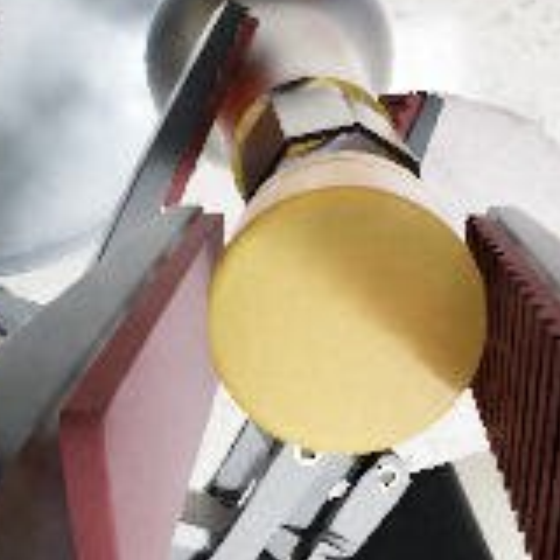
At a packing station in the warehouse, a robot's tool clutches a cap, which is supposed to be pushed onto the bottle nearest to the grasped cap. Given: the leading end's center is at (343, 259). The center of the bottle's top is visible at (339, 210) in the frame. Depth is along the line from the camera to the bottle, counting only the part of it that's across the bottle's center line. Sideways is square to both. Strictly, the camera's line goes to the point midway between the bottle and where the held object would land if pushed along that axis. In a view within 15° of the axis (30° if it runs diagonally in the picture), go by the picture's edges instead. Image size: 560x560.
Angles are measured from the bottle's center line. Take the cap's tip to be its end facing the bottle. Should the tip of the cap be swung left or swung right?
It should be swung left.
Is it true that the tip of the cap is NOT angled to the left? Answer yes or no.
yes
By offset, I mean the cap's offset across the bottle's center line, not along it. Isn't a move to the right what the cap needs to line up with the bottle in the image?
Yes
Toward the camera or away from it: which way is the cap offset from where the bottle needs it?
Away
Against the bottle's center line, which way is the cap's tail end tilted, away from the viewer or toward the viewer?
toward
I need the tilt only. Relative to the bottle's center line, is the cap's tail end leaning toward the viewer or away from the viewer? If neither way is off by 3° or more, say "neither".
toward
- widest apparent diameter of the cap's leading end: 220 px
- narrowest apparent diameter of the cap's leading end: 210 px
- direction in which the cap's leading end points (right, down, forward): [0.00, -0.45, 0.89]
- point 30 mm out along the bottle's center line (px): (375, 289)
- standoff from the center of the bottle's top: 5 mm
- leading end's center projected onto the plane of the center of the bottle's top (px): (339, 247)
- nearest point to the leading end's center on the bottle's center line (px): (344, 221)
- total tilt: 11°
